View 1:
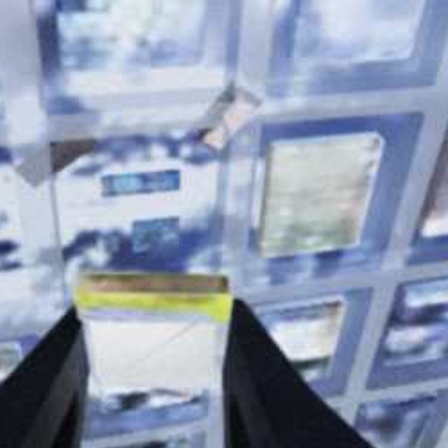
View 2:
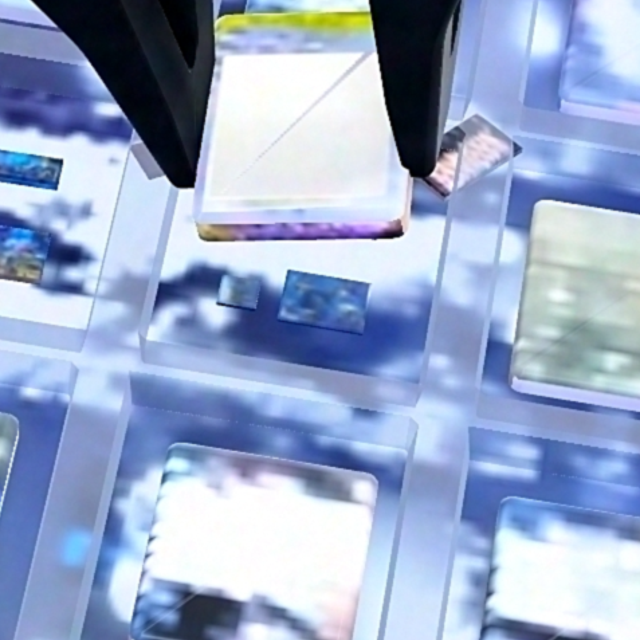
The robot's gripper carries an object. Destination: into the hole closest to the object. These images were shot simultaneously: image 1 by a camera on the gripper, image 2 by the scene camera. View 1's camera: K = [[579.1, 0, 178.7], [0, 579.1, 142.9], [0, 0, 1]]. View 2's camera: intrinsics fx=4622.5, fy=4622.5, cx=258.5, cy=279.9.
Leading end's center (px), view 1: [157, 322]
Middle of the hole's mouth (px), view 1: [142, 226]
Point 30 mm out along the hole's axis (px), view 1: [167, 340]
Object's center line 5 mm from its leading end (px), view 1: [155, 346]
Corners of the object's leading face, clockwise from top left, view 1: [76, 269], [231, 271], [223, 365], [96, 363]
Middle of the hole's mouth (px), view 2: [305, 230]
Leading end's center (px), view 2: [312, 137]
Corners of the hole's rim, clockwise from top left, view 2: [193, 83], [467, 127], [425, 385], [135, 338]
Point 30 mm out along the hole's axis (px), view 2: [327, 61]
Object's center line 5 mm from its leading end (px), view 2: [307, 113]
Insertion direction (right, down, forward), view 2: [-0.08, 0.68, 0.73]
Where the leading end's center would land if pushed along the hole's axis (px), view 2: [297, 257]
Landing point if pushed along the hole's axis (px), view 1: [140, 244]

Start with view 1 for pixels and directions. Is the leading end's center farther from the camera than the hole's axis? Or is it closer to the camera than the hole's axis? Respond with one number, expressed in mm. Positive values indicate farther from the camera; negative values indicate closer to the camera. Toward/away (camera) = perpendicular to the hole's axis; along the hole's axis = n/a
4.8

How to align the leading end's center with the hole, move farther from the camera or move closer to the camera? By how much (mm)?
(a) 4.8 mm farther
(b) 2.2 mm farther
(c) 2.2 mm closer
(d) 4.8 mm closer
d

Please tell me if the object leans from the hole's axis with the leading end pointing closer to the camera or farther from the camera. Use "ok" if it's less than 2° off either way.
Closer

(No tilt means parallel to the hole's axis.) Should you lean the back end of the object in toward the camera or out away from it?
toward

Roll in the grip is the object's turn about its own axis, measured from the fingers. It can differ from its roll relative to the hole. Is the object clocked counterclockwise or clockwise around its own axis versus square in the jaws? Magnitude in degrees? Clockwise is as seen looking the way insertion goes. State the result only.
3° counterclockwise

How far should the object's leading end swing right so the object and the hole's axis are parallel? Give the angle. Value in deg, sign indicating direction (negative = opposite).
-14

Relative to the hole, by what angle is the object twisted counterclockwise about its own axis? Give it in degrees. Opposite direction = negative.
3

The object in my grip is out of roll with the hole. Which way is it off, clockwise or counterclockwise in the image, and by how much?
Counterclockwise, by 3°.

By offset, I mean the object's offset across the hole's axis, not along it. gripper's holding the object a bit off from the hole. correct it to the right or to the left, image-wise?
to the right

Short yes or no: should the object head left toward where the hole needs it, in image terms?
No

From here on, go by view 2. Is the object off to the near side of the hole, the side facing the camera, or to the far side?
near

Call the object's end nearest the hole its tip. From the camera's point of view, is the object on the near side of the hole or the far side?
The near side.

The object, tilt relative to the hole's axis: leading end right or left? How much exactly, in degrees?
13° right

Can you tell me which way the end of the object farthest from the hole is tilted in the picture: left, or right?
Left
